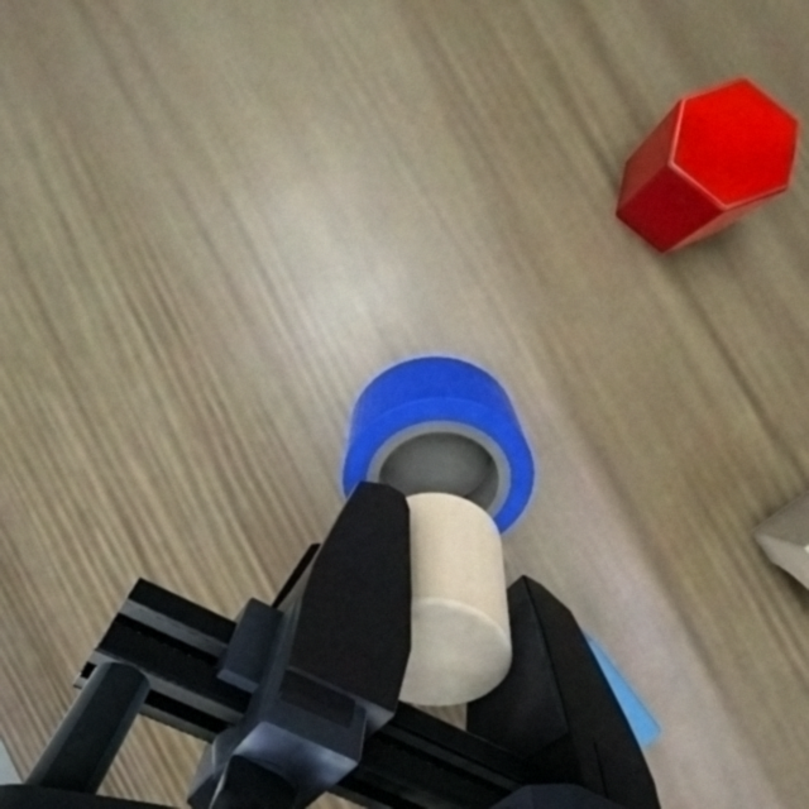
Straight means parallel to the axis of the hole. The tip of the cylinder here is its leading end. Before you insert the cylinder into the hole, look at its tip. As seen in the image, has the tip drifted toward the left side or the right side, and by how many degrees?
The right side, 5 degrees
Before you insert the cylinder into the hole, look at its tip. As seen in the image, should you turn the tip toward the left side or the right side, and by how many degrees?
The left side, 5 degrees
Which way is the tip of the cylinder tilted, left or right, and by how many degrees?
Right, 5 degrees
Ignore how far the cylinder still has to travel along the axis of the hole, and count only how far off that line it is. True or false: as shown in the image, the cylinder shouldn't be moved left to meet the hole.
True
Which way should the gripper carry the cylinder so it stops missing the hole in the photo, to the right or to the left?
It should carry it to the right.
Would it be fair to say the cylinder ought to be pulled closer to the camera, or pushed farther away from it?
pushed
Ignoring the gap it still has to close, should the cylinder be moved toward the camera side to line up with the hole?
No
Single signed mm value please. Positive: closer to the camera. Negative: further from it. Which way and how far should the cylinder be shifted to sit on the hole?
-1
